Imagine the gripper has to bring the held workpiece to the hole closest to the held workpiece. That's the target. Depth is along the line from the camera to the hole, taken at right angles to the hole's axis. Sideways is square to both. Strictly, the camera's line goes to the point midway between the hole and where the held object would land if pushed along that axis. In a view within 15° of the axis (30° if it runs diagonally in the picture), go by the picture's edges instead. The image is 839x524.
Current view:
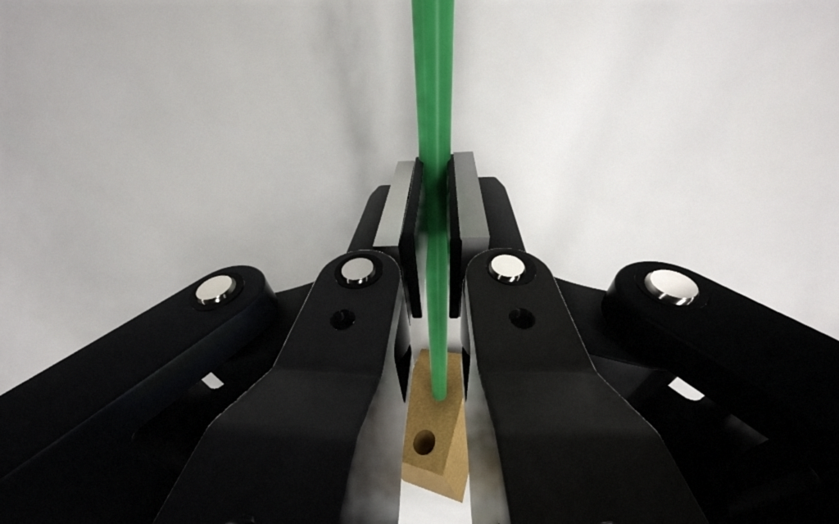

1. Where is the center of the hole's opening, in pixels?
[424, 442]
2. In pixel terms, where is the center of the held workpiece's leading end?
[439, 393]
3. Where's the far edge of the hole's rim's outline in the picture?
[418, 431]
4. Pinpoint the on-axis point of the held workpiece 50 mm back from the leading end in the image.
[438, 343]
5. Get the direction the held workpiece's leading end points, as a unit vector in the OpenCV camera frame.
[0.05, 0.74, 0.67]
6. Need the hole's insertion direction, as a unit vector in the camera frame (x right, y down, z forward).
[0.31, 0.77, 0.56]
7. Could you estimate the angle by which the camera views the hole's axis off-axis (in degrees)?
28°
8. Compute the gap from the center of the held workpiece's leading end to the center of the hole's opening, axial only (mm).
5 mm
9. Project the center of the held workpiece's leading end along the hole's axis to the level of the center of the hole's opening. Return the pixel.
[441, 397]
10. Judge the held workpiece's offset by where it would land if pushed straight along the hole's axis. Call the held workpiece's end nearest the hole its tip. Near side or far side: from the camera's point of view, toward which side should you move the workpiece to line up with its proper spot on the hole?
Near side
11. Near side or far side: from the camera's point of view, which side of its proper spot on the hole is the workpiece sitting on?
Far side
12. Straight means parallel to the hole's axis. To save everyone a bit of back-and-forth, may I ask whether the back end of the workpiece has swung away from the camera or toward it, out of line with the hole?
Toward
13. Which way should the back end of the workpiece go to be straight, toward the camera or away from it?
Away from the camera, by 13°.
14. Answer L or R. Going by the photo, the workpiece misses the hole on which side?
R
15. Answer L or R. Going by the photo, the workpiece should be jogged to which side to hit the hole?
L
